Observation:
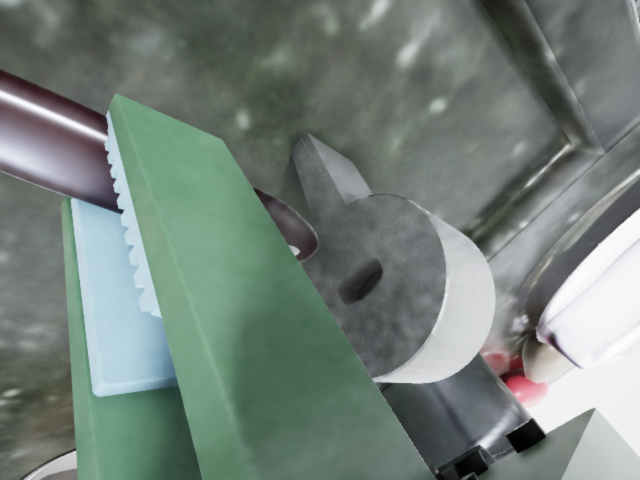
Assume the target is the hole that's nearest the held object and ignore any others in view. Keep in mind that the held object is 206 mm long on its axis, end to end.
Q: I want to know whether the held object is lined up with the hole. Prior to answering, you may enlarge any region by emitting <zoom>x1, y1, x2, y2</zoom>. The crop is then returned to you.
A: <zoom>250, 200, 400, 350</zoom>
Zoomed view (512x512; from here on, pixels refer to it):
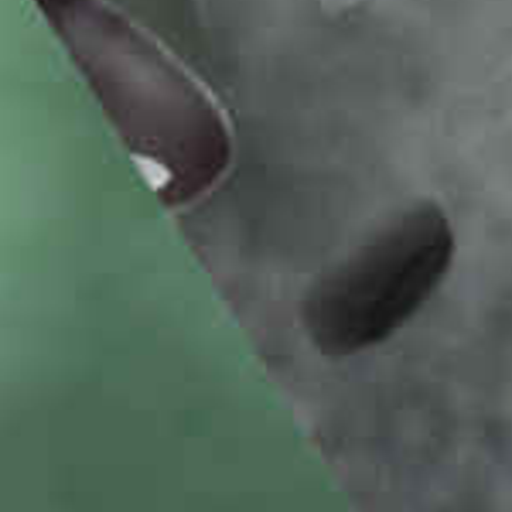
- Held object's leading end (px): (212, 171)
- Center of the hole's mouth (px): (374, 277)
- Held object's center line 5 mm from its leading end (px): (167, 153)
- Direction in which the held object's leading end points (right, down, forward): [0.74, 0.32, 0.59]
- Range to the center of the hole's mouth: 12.0 cm
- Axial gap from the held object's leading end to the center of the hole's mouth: 19.8 mm
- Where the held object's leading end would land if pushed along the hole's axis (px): (357, 223)
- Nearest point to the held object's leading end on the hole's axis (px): (226, 229)

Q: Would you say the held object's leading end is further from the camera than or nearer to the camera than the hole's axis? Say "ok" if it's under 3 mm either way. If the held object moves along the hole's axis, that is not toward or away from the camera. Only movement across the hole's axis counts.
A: Further

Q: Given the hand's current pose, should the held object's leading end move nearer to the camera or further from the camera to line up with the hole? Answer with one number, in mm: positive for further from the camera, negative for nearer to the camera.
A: -4.2

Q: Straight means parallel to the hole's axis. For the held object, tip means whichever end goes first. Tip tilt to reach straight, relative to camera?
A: 5° away from the camera.

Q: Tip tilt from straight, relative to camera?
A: 5° toward the camera.
